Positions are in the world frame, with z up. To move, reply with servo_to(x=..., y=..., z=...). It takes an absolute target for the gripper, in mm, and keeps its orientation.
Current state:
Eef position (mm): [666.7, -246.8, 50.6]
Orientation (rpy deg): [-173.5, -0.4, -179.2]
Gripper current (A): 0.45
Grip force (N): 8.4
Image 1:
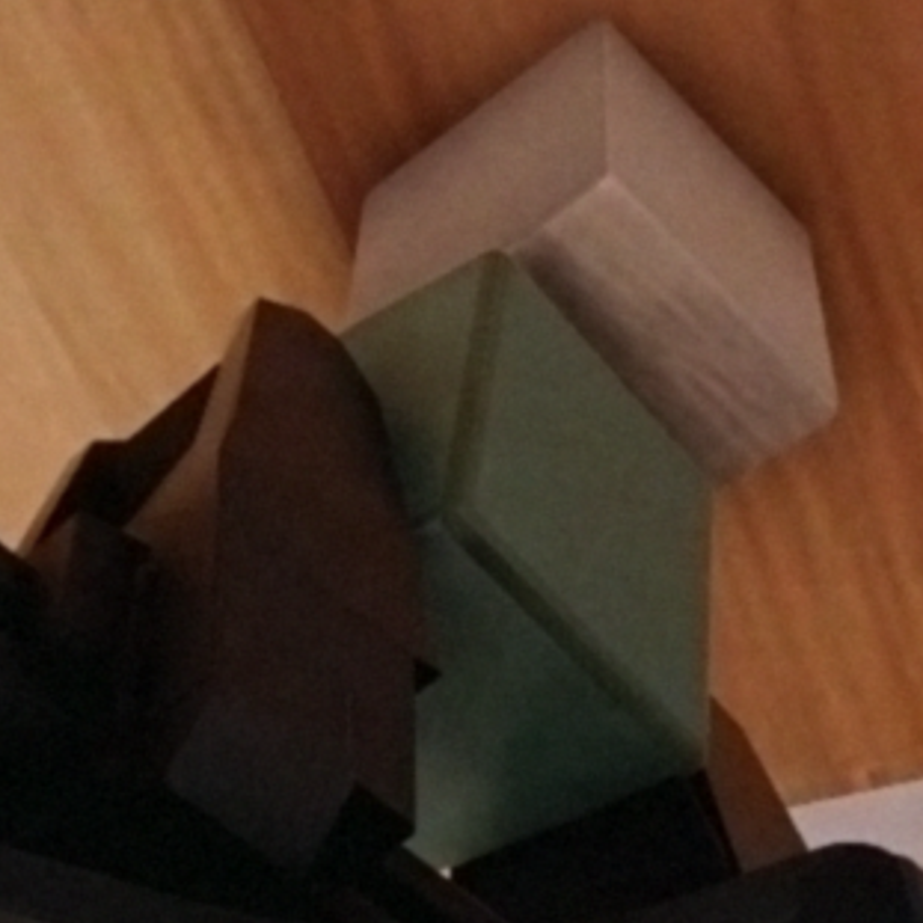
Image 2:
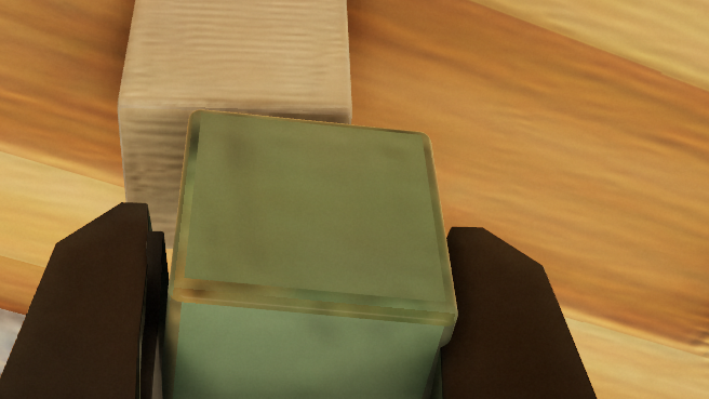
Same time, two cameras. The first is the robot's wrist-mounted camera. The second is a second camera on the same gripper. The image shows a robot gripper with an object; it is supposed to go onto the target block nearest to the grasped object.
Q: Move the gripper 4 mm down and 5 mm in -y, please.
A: servo_to(x=666.7, y=-251.8, z=46.6)
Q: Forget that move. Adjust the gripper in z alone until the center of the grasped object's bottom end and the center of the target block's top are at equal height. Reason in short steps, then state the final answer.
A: Now at [666.7, -246.8, 50.6]
Move by [0.0, 0.0, -8.7]
x: 666.7 + 0.0 = 666.7
y: -246.8 + 0.0 = -246.8
z: 50.6 - 8.7 = 41.9
So: servo_to(x=666.7, y=-246.8, z=41.9)
